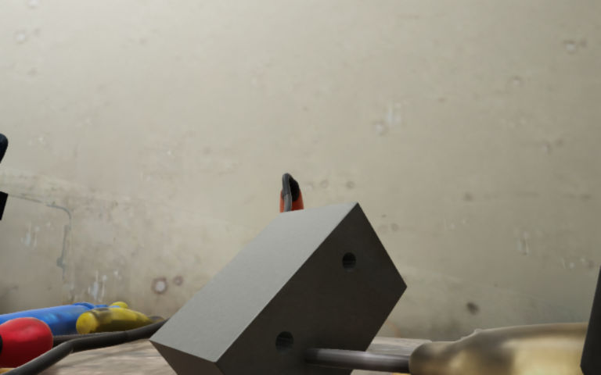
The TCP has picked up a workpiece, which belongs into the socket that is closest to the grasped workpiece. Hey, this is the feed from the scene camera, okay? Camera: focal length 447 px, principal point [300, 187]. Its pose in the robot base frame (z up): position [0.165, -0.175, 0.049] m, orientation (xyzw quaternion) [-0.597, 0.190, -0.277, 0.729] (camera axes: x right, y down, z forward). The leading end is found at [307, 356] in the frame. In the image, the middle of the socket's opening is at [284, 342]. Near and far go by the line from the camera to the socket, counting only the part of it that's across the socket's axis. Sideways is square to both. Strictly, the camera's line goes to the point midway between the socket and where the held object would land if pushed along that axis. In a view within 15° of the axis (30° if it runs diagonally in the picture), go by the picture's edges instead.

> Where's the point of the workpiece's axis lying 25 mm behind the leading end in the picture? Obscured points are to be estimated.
[375, 361]
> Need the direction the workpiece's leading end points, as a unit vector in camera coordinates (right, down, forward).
[-0.68, 0.21, 0.70]
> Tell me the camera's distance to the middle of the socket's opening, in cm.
13.6 cm
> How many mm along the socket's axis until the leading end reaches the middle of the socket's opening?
0.8 mm
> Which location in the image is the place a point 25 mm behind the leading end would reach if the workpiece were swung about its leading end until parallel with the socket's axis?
[370, 371]
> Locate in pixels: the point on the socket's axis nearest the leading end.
[286, 342]
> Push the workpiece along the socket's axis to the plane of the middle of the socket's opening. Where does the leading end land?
[305, 355]
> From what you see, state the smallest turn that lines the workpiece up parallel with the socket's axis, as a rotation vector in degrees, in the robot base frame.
[5, 0, -4]
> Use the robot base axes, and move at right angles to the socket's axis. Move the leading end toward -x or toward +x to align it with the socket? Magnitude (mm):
-x, 8.0 mm
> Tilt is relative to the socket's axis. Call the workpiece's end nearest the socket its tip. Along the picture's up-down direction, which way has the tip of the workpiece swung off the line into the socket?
Downward
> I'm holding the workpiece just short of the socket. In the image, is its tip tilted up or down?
Down
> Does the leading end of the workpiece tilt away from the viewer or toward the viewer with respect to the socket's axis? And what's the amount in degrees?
toward, 3°
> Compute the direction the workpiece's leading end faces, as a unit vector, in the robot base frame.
[-0.07, 0.99, -0.09]
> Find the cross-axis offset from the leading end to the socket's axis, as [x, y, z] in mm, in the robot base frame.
[-8.0, 0.0, 4.0]
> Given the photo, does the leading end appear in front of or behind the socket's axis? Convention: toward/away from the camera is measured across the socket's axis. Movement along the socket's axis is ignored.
behind
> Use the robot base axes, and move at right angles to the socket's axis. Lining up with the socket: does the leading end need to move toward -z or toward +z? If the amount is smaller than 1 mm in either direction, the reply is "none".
+z
